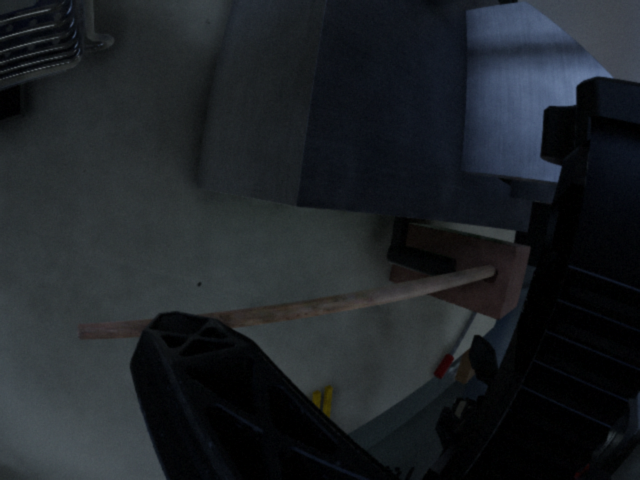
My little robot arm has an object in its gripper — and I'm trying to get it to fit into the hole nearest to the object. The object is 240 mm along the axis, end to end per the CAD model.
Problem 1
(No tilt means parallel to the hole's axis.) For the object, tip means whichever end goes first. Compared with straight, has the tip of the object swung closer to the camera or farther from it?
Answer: closer
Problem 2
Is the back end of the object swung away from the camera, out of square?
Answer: Yes
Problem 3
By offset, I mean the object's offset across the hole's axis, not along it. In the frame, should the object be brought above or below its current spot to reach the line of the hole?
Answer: Below
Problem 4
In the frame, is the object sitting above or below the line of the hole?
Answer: Above
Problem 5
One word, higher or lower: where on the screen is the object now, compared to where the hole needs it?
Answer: higher
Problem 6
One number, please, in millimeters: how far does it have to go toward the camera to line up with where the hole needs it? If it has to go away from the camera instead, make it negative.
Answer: -3 mm
